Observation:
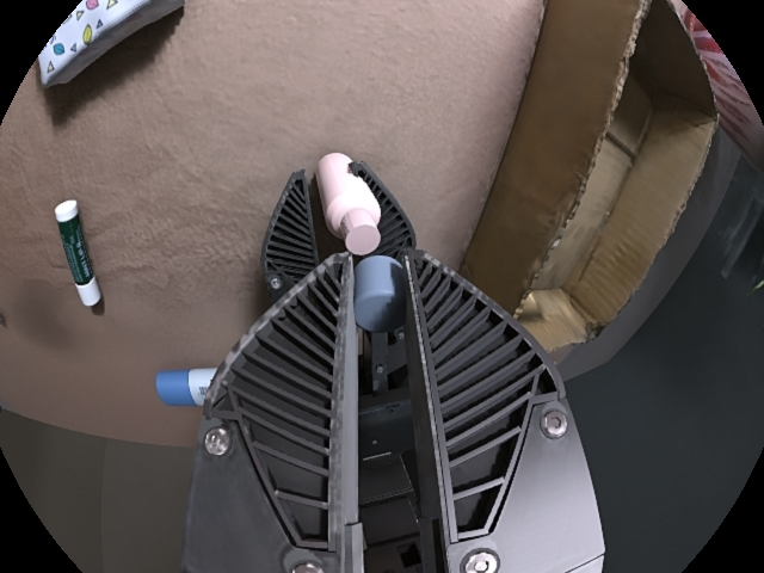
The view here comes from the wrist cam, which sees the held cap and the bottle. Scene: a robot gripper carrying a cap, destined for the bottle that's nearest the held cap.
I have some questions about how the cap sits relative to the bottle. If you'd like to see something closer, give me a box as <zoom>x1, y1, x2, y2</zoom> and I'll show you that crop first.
<zoom>300, 170, 450, 320</zoom>
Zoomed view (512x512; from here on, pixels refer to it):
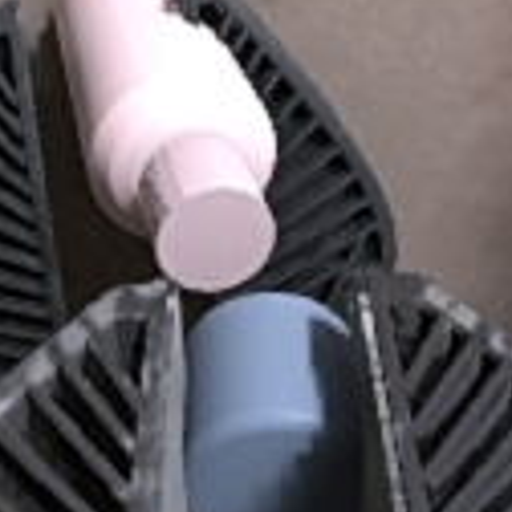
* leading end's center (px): (269, 362)
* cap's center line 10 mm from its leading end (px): (273, 446)
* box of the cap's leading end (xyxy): [178, 287, 359, 429]
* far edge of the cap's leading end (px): (293, 426)
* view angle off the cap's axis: 39°
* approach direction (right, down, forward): [-0.26, -0.66, 0.71]
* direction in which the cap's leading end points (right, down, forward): [-0.04, -0.66, 0.75]
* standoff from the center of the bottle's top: 16.2 mm
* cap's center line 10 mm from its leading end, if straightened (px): (302, 445)
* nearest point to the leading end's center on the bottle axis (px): (258, 347)
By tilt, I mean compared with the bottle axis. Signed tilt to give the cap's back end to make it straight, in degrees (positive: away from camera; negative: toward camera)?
+5°
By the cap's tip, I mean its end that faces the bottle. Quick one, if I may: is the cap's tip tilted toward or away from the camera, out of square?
Away
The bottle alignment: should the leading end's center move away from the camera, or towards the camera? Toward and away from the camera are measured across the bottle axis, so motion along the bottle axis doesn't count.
towards
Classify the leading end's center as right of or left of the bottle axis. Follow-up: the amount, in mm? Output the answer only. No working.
right, 0.4 mm
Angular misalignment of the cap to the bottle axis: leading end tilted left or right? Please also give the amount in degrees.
right, 12°
